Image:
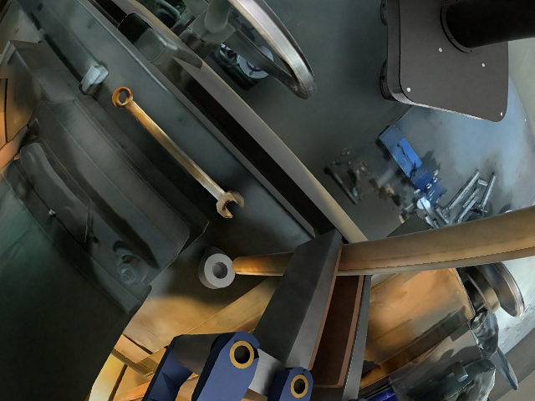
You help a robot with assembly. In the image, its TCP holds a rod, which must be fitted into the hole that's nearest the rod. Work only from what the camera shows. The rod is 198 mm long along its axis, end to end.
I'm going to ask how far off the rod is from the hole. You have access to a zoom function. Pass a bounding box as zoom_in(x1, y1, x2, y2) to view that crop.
zoom_in(200, 200, 300, 300)
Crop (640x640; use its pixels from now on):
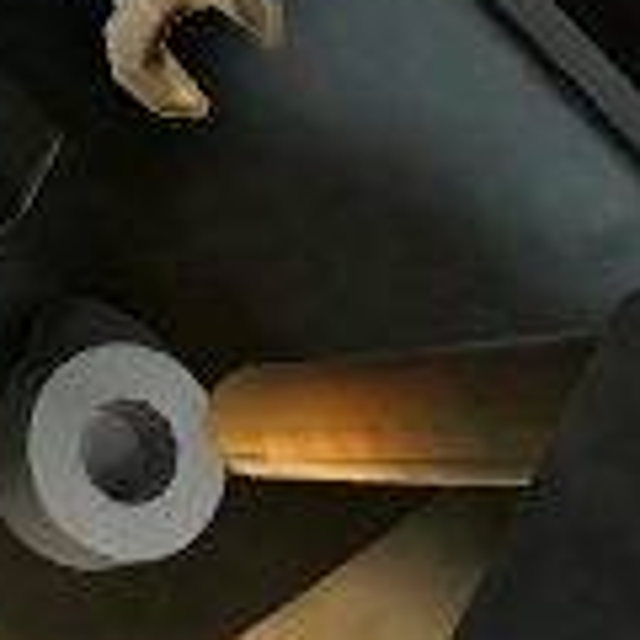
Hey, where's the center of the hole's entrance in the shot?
[130, 451]
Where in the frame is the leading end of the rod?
[255, 421]
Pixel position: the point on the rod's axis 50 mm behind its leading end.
[482, 414]
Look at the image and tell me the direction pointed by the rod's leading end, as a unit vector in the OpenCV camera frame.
[-0.50, 0.23, 0.83]
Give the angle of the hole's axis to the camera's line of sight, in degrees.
27°
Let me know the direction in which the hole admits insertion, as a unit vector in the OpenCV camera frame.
[-0.59, 0.34, 0.74]
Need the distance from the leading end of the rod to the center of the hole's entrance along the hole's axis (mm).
33.2 mm
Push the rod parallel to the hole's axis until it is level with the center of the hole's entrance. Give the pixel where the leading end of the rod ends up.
[130, 455]
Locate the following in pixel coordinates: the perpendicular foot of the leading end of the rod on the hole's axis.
[255, 416]
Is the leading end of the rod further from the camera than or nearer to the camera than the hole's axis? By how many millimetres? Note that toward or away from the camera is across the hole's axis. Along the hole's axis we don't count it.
nearer, 0.2 mm
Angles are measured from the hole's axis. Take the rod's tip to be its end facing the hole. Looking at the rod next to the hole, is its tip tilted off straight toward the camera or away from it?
Its tip is tilted off away from the camera.
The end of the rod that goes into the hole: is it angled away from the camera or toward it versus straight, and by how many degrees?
Away from the camera, 8°
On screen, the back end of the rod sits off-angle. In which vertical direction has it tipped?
Down
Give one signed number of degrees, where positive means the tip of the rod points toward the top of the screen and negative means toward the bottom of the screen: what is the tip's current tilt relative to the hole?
6
